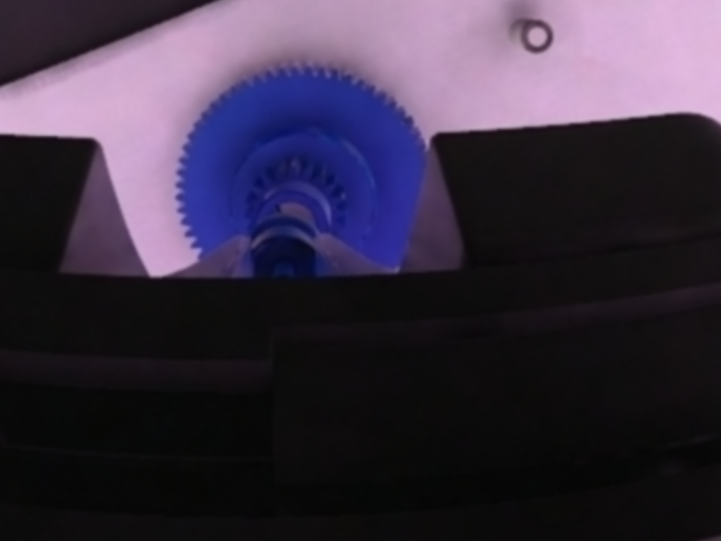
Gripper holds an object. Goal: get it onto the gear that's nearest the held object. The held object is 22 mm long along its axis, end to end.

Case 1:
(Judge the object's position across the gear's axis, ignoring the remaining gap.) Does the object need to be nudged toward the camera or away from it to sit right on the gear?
Toward it
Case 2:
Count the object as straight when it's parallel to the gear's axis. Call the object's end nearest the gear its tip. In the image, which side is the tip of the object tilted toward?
Left
